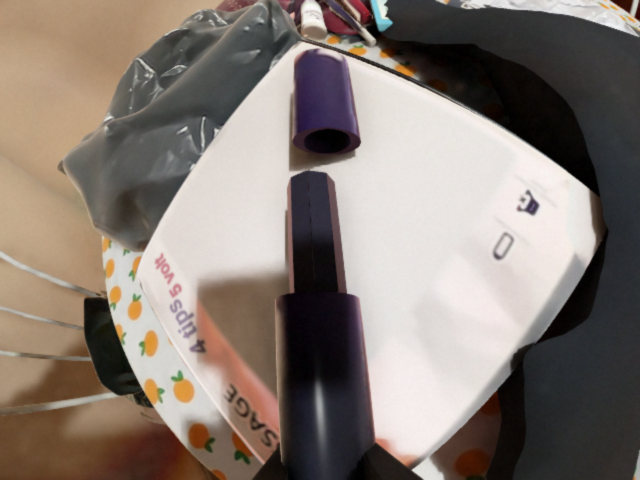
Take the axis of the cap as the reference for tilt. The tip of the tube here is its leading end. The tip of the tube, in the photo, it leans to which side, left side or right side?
left
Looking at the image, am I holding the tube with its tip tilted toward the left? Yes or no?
Yes
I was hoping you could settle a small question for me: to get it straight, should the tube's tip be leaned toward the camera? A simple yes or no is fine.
Yes
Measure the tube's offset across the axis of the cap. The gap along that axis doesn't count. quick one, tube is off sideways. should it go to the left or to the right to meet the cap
to the right
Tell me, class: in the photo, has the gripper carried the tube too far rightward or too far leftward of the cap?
It has carried it too far leftward.
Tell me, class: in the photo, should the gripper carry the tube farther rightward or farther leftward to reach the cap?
It should carry it farther rightward.
